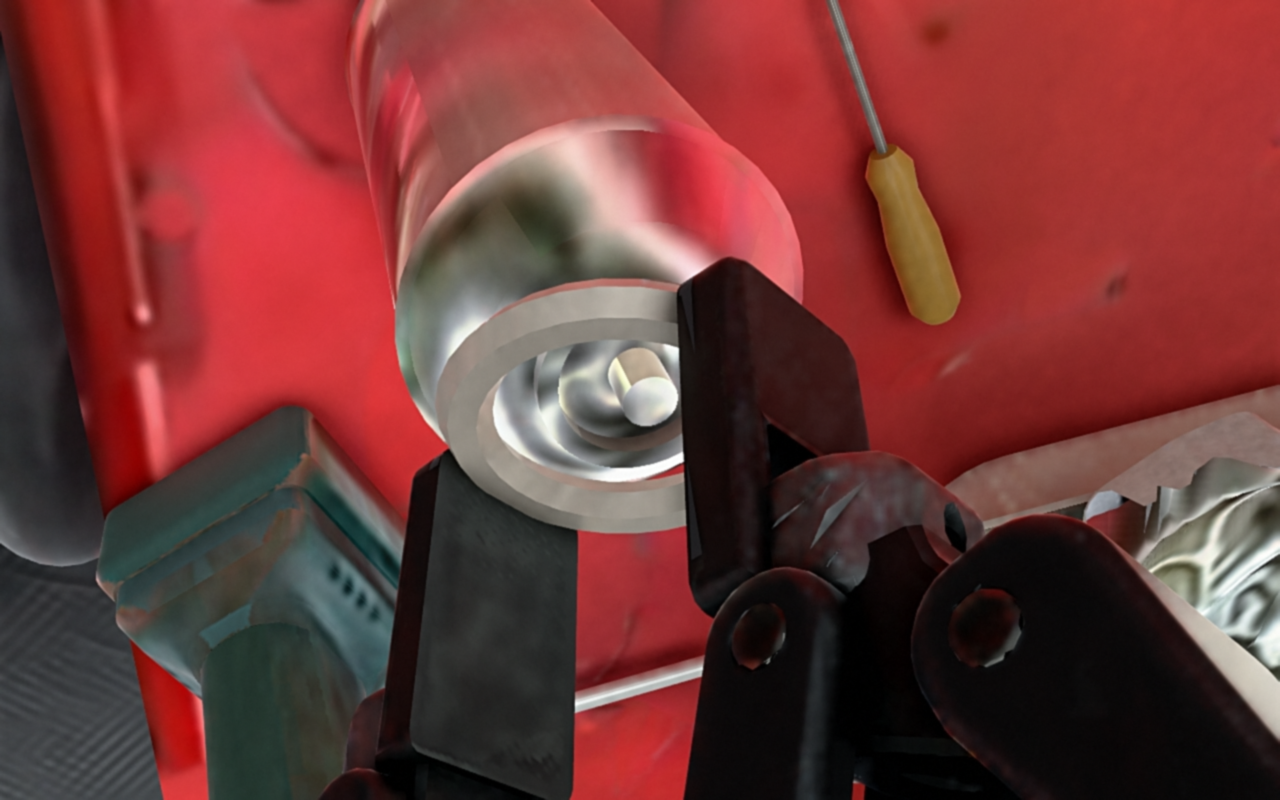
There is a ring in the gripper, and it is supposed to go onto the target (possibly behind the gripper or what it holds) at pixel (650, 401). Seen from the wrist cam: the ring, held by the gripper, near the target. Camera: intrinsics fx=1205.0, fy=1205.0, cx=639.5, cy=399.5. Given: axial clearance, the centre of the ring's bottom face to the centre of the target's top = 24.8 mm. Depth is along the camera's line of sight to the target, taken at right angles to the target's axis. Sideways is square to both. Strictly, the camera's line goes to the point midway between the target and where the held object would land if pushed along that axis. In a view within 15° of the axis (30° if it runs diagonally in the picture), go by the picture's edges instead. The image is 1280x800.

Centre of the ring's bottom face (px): (620, 399)
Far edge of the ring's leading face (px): (682, 494)
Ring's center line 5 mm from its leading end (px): (620, 433)
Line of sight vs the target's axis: 35°
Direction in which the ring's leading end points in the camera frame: [0.00, -0.76, 0.64]
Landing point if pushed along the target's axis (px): (574, 302)

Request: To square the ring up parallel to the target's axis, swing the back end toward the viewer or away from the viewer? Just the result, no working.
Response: Toward

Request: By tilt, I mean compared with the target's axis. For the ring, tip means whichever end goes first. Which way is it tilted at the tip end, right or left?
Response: right

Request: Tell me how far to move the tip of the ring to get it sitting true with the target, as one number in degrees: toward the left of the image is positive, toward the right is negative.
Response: 20°

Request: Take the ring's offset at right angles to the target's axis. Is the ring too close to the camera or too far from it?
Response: Too close

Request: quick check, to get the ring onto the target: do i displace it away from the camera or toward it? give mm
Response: away from the camera, 19.7 mm
